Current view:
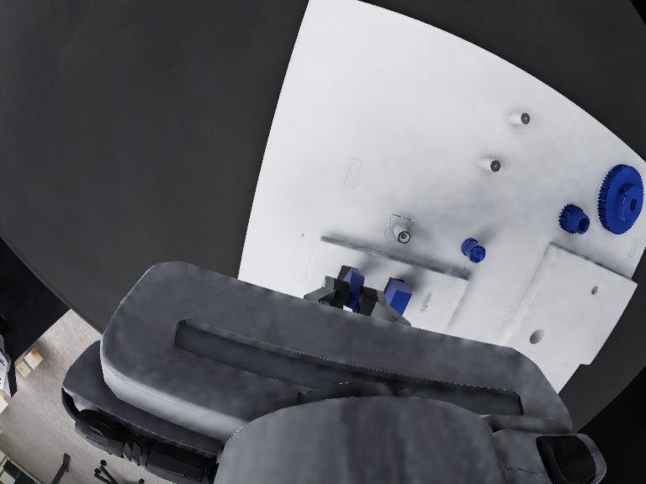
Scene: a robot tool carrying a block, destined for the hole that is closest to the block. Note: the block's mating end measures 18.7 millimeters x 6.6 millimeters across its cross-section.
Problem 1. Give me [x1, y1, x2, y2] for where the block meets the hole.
[310, 240, 410, 340]
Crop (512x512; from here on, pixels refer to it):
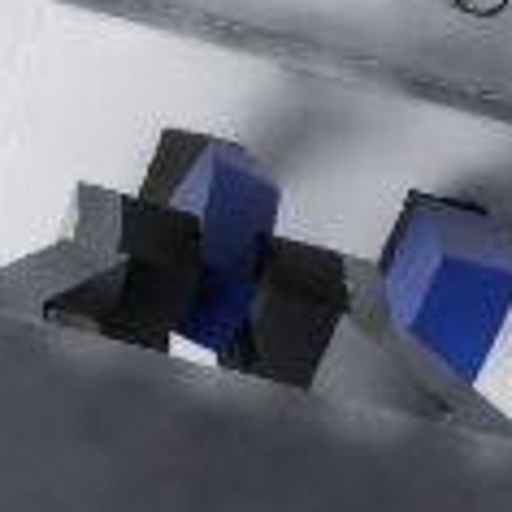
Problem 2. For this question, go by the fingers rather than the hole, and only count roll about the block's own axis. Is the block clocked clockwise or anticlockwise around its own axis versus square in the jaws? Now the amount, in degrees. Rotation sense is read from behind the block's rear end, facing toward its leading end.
13 degrees clockwise
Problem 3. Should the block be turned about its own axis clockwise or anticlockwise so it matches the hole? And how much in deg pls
14 degrees anticlockwise
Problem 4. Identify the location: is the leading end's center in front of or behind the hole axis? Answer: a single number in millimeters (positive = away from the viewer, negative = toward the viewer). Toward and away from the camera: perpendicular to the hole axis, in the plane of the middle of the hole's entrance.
-4.8
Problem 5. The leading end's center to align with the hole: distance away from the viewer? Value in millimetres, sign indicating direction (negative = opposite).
+4.8
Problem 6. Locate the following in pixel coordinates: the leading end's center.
[198, 202]
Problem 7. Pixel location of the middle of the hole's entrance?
[179, 211]
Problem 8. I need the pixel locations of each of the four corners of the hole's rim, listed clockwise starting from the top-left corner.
[172, 139], [233, 155], [186, 281], [127, 266]
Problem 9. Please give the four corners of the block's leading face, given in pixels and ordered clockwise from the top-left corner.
[214, 135], [257, 158], [182, 266], [140, 244]
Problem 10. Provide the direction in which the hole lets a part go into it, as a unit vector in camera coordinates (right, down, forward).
[0.02, -0.36, 0.93]
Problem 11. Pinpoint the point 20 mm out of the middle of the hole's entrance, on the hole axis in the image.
[186, 286]
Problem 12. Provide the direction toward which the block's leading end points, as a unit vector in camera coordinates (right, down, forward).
[0.03, -0.35, 0.94]
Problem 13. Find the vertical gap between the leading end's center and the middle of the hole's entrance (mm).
6.7
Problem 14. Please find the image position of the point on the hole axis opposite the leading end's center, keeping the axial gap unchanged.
[182, 235]
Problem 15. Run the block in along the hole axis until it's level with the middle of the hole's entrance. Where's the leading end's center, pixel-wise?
[195, 179]
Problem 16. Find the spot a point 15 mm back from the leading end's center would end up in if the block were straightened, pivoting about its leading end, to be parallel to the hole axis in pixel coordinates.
[204, 258]
